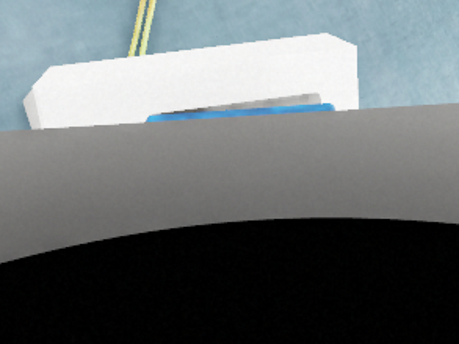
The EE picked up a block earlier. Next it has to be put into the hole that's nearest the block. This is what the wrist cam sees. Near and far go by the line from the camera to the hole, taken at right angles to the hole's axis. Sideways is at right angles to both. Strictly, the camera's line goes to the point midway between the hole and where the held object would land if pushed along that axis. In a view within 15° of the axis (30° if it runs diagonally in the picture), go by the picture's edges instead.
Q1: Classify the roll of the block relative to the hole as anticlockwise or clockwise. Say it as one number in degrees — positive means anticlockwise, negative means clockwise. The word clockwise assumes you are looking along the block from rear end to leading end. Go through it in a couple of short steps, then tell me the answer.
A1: Across its leading end, its midline runs from [158, 194] to [335, 183]
Matched to the hole, that would run from [158, 194] to [335, 182]
So it's rolled about 0°
Answer: 0
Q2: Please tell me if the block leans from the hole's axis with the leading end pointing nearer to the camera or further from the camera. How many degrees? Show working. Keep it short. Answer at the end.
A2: Leading end at [246, 188]
10 mm back along its center line: [246, 205]
If it were straight, that would be at [250, 199]
The difference has a component of 3.6 px further from the camera
At about 2.69 px/mm, that's 3.6 / 2.69 = 1.3 mm
Its rear end leans asin(1.3 / 10) = 7° that way, so its leading end points nearer to the camera
Answer: 7° nearer
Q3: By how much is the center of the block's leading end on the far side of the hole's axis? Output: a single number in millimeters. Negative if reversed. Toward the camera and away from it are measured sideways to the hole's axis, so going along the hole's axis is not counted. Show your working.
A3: Leading end at [246, 188], hole at [243, 184]
Gap along the axis ≈ 12.4 mm
Pushed straight in, it lands at [241, 176]
Its miss has a component of 8.1 px nearer to the camera
Scale that way ≈ 2.46 px/mm
Offset = 8.1 / 2.46 = 3.3 mm
Answer: -3.3
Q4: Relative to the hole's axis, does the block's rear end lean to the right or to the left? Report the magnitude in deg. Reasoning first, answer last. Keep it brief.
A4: Leading end at [246, 188]
10 mm back along its center line: [246, 205]
If it were straight, that would be at [250, 199]
The difference has a component of 6.0 px to the left
At about 2.96 px/mm, that's 6.0 / 2.96 = 2.0 mm
Its rear end leans asin(2.0 / 10) = 12° that way, so its leading end points to the right
Answer: 12° left
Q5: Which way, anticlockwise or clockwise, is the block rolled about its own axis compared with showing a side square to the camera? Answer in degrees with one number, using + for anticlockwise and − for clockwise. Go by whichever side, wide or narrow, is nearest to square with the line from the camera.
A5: 3
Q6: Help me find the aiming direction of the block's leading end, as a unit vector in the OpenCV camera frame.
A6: [0.00, -0.49, 0.87]
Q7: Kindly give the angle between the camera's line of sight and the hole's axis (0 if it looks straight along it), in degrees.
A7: 23
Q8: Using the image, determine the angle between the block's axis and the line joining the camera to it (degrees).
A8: 34
